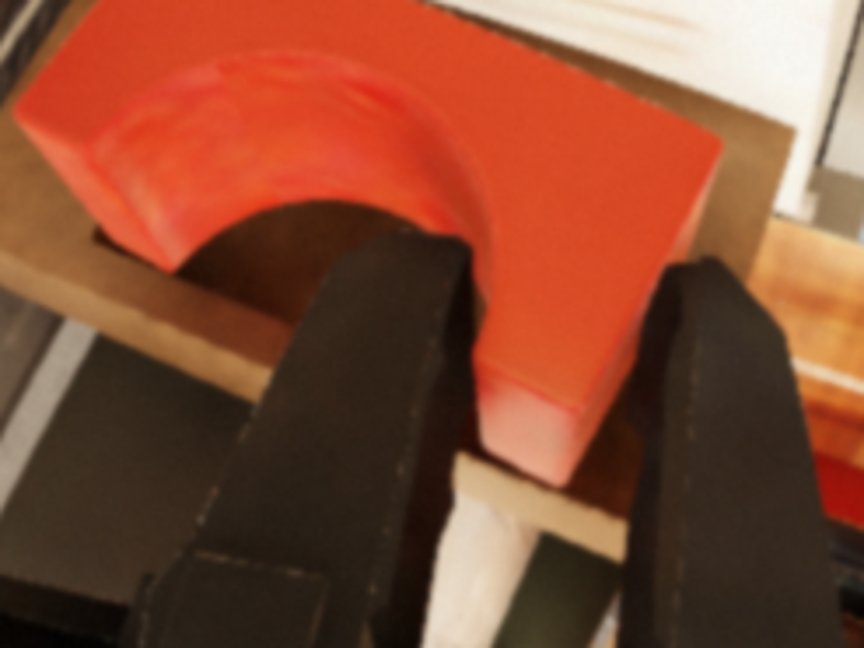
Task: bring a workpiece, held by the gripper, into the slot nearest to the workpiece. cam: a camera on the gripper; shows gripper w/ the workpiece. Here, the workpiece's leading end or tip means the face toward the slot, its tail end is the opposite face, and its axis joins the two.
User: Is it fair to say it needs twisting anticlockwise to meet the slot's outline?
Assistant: Yes

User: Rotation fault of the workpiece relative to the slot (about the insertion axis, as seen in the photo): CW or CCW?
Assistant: CW

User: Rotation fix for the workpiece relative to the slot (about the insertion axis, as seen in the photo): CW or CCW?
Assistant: CCW

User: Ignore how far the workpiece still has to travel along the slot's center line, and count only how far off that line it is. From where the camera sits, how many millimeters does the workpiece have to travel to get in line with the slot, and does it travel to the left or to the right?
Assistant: 4.0 mm, to the left

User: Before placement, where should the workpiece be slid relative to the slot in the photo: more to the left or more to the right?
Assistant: It should be slid more to the left.

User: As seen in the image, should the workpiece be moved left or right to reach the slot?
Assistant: Left

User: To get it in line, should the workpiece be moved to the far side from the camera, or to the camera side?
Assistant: To the far side from the camera, 10.6 mm.
